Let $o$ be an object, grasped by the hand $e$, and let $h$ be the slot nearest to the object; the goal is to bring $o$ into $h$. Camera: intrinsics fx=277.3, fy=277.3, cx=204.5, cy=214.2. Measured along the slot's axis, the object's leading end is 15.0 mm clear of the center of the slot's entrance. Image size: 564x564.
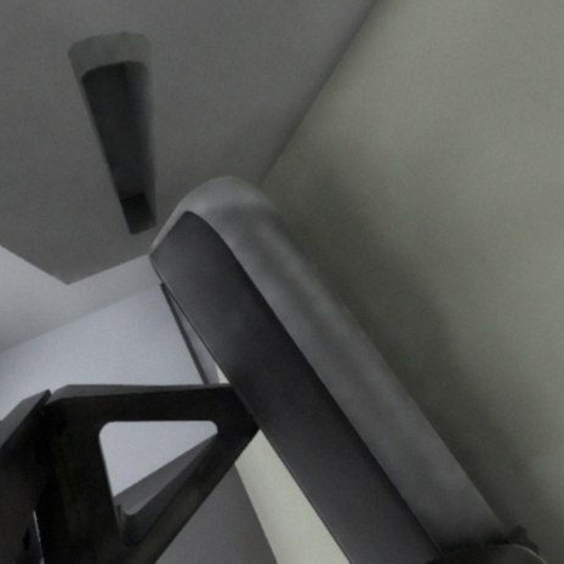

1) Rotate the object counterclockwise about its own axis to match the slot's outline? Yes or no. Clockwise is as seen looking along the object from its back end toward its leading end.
Yes
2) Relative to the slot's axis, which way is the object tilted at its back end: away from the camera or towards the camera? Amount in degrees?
Away, 14 degrees
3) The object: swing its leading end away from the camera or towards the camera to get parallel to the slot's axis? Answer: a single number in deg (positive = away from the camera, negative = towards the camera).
14
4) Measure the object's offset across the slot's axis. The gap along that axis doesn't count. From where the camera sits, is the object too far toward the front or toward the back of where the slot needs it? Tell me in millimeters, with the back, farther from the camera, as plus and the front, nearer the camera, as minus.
+1.6 mm
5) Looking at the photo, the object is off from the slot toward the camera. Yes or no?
No
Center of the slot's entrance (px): (135,183)
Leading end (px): (170,223)
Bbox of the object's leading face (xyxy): [144, 165, 225, 251]
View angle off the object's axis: 84 degrees
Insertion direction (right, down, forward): [-0.42, -0.85, 0.33]
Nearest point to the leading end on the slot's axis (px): (154,228)
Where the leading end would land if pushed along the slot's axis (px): (151,180)
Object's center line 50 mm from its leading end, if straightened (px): (257,419)
